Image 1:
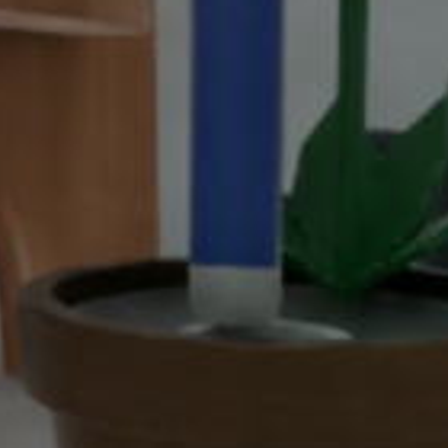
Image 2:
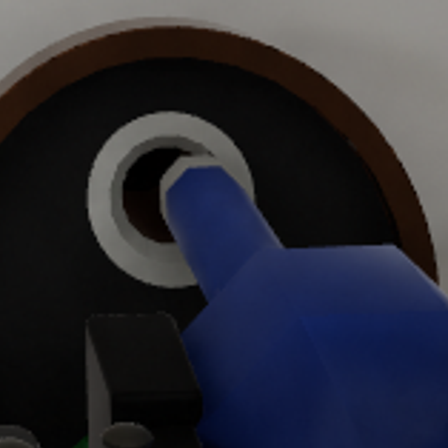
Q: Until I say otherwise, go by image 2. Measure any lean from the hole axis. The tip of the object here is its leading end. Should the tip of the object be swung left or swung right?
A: It should be swung right.
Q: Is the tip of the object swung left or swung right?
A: It's swung left.
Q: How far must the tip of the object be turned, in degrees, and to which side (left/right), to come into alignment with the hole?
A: 2.4 degrees, right
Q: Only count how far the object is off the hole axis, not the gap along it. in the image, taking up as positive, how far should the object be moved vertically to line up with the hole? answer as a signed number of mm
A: -1.7 mm
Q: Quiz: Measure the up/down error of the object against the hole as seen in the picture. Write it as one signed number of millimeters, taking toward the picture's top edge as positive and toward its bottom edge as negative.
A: +1.7 mm
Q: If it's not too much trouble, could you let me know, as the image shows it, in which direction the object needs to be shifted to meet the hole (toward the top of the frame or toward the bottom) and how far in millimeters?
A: Toward the bottom of the frame, 1.7 mm
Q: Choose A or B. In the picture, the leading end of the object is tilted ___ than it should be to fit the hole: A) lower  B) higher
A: B
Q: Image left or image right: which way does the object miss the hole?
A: Image right
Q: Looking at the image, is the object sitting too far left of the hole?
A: No
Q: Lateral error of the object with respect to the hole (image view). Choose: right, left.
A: Right
